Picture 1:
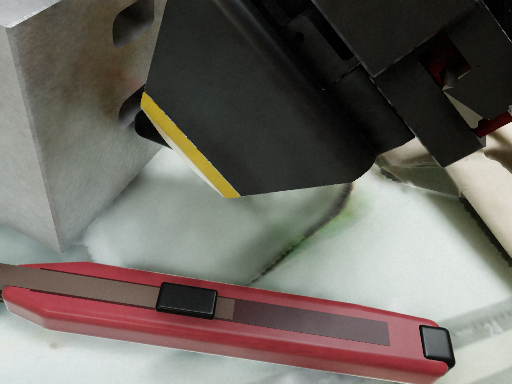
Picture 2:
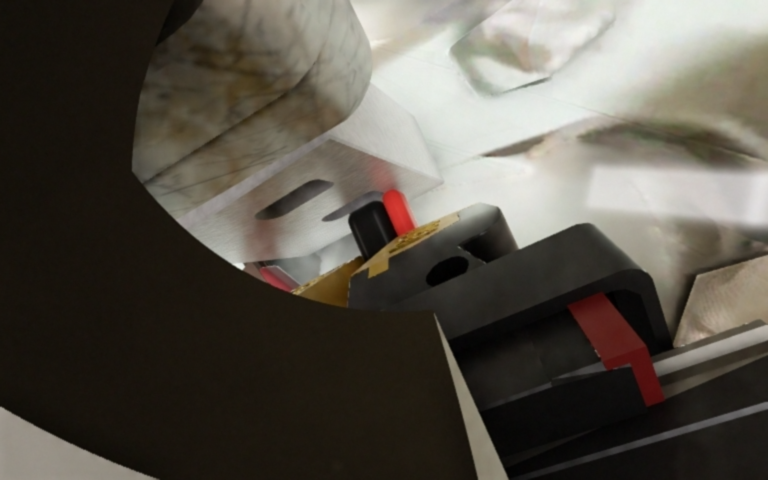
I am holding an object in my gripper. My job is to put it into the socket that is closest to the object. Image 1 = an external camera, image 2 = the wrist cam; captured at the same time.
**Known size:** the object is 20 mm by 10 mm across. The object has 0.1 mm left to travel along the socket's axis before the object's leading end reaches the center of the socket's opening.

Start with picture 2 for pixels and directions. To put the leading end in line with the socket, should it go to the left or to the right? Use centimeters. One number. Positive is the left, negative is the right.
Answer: 0.70
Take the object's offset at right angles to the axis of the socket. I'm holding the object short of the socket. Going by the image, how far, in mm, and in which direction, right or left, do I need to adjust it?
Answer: 7.0 mm, left
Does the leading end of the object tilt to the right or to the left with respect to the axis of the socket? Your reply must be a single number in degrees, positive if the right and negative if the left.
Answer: 0
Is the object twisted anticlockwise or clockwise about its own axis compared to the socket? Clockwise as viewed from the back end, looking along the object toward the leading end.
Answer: clockwise
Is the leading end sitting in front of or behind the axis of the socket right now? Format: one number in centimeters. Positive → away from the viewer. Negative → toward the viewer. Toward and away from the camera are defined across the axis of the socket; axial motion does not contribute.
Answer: 0.36
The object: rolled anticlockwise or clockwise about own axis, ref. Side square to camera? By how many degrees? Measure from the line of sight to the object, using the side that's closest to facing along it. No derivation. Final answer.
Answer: anticlockwise, 18°
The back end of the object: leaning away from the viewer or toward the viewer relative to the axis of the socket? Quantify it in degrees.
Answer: toward, 1°
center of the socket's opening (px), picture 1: x=137, y=104
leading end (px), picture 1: x=146, y=110
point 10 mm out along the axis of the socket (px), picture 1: x=163, y=115
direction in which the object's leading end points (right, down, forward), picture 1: [-0.91, -0.39, 0.17]
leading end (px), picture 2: x=373, y=201
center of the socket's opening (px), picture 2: x=351, y=207
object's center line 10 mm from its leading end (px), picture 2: x=385, y=229
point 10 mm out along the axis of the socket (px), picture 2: x=363, y=236
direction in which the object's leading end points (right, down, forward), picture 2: [-0.39, -0.91, 0.16]
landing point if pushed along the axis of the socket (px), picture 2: x=373, y=201
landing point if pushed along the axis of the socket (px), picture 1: x=145, y=110
